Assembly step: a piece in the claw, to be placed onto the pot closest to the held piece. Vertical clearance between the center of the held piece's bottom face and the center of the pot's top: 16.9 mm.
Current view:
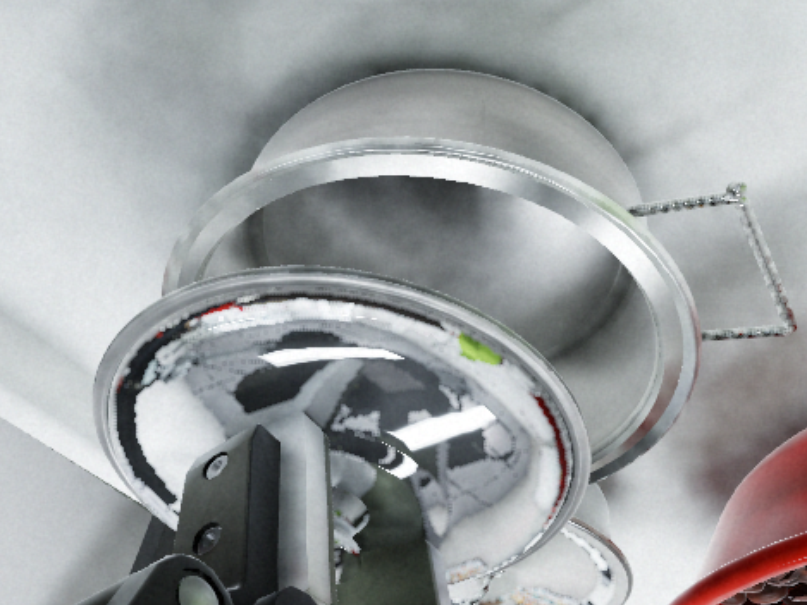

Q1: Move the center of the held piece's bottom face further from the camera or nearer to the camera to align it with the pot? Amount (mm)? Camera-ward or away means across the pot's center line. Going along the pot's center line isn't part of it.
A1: nearer, 11 mm
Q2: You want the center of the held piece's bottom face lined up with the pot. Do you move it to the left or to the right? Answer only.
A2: right
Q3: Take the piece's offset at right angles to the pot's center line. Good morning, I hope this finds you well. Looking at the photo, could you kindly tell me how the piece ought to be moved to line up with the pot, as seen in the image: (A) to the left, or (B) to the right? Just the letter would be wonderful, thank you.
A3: B
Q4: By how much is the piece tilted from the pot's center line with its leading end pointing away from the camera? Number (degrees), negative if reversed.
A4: 6
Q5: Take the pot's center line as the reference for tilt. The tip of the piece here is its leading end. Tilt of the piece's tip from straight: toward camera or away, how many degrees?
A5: Away, 6°
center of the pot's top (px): (411, 373)
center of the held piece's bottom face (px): (334, 461)
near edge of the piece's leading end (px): (364, 266)
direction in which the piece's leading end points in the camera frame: [0.15, -0.75, 0.64]
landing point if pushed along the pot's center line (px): (350, 394)
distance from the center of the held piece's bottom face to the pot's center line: 16 mm
